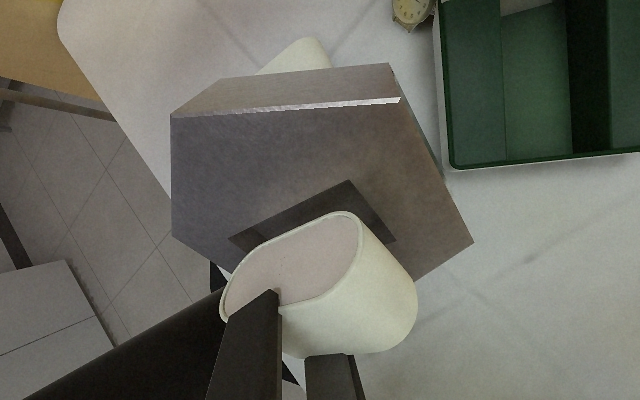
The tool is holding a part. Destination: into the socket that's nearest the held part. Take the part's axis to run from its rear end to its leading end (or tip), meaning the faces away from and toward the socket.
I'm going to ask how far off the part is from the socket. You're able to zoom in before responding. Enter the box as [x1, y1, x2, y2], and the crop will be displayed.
[130, 70, 460, 400]
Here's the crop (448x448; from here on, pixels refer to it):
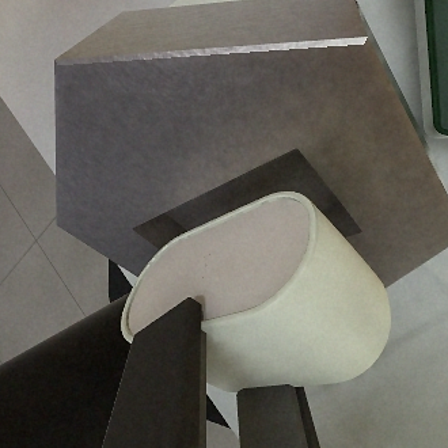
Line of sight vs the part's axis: 55 degrees
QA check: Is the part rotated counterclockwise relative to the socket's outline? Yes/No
Yes
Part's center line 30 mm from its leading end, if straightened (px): (245, 331)
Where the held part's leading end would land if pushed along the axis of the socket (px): (258, 240)
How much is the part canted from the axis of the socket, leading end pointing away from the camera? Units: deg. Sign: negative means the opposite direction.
0
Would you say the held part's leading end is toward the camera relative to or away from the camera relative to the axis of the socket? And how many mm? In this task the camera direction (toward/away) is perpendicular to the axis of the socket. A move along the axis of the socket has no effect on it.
Away, 4 mm
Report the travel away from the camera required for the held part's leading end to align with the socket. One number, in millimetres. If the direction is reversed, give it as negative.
-4
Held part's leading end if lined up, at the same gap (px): (238, 239)
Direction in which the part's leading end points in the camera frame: [0.13, -0.66, 0.74]
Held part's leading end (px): (257, 249)
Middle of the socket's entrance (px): (240, 230)
